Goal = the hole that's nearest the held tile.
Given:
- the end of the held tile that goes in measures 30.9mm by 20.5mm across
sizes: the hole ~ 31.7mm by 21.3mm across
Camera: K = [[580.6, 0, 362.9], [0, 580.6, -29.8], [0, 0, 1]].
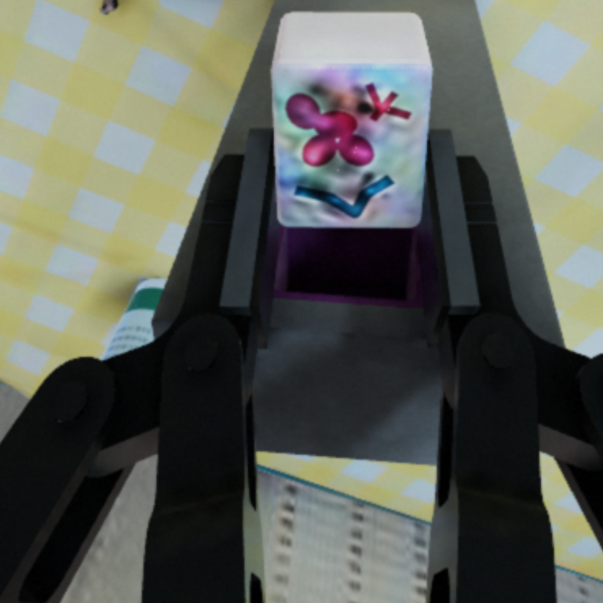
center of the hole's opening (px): (347, 253)
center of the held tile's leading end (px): (349, 194)
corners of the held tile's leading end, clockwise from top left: (286, 161), (410, 162), (420, 231), (277, 230)
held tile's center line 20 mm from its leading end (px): (351, 125)
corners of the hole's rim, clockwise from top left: (287, 211), (413, 220), (416, 301), (271, 290)
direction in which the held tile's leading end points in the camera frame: [-0.04, 0.90, 0.43]
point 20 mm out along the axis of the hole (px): (350, 190)
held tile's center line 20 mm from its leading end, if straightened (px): (352, 125)
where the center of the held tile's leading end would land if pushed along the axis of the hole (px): (346, 239)
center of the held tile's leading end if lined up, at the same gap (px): (349, 207)
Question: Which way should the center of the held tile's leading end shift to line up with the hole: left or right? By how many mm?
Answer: 0.3 mm right
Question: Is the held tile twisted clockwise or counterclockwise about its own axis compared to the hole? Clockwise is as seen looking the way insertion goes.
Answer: counterclockwise
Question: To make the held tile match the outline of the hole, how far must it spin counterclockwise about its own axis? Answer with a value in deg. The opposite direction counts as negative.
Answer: -4
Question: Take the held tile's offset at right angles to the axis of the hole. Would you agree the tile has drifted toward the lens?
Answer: No
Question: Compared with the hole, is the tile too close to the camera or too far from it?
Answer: Too far
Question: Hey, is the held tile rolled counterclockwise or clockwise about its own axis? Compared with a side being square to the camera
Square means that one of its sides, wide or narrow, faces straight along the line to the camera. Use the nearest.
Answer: counterclockwise
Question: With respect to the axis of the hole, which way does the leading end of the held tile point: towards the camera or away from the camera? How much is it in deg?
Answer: 0 degrees
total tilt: 0 degrees
